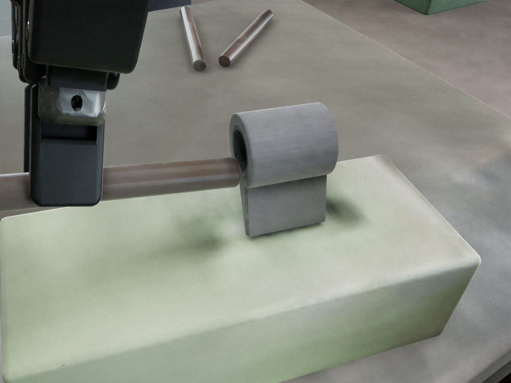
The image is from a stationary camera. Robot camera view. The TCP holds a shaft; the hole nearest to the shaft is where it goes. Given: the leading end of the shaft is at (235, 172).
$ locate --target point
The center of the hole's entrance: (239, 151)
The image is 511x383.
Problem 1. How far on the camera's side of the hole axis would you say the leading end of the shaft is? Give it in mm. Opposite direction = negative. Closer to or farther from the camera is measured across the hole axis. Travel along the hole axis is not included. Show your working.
Leading end at (235, 172), hole at (239, 151)
Gap along the axis ≈ 3.2 mm
Pushed straight in, it lands at (243, 170)
Its miss has a component of 0.1 px away from the camera
Scale that way ≈ 0.66 px/mm
Offset = 0.1 / 0.66 = 0.2 mm
So: -0.2
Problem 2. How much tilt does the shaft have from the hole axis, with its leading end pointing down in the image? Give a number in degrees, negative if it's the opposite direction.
4
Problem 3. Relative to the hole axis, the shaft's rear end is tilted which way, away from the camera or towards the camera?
Towards
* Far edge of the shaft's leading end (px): (228, 172)
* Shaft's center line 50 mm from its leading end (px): (108, 183)
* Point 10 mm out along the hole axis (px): (215, 155)
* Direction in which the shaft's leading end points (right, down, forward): [0.88, -0.10, 0.46]
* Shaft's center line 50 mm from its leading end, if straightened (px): (106, 193)
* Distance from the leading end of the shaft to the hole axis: 7.9 mm
